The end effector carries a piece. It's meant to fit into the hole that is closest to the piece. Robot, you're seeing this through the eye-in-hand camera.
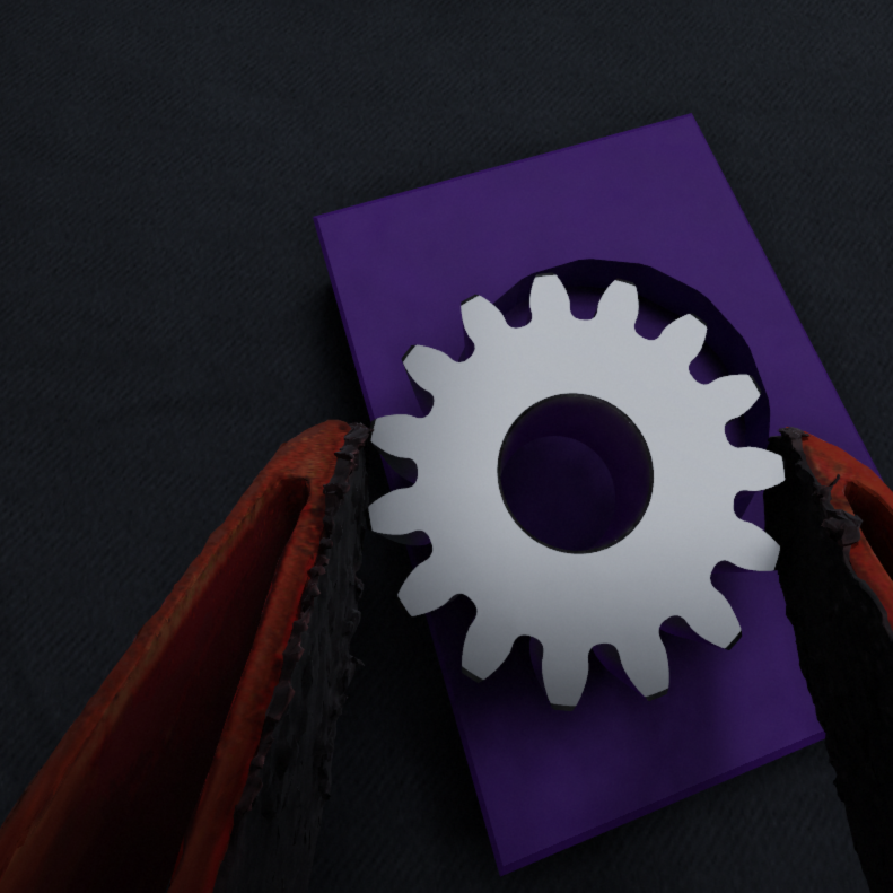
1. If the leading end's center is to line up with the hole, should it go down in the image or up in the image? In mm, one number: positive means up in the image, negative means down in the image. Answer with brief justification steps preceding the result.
Leading end at (556, 495), hole at (611, 404)
Gap along the axis ≈ 7.6 mm
Pushed straight in, it lands at (549, 504)
Its miss has a component of 100.3 px down in the image
Scale that way ≈ 7.25 px/mm
Offset = 100.3 / 7.25 = 13.8 mm
So: 13.8

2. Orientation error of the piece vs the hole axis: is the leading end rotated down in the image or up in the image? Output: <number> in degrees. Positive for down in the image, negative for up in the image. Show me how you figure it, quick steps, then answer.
Leading end at (556, 495)
20 mm back along its center line: (570, 477)
If it were straight, that would be at (578, 465)
The difference has a component of 11.7 px down in the image
At about 9.61 px/mm, that's 11.7 / 9.61 = 1.2 mm
Its tail end leans asin(1.2 / 20) = 3° that way, so its leading end points up in the image
So: -3

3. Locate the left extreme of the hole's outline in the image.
(450, 403)

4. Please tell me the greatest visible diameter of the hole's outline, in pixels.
329 px

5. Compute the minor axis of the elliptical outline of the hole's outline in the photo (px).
302 px

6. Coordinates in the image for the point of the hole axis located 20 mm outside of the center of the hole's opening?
(640, 362)

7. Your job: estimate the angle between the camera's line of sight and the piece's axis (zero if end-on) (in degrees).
7°

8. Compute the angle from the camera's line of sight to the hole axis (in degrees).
18°

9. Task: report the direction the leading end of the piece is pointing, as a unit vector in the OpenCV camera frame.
[0.01, 0.37, 0.93]
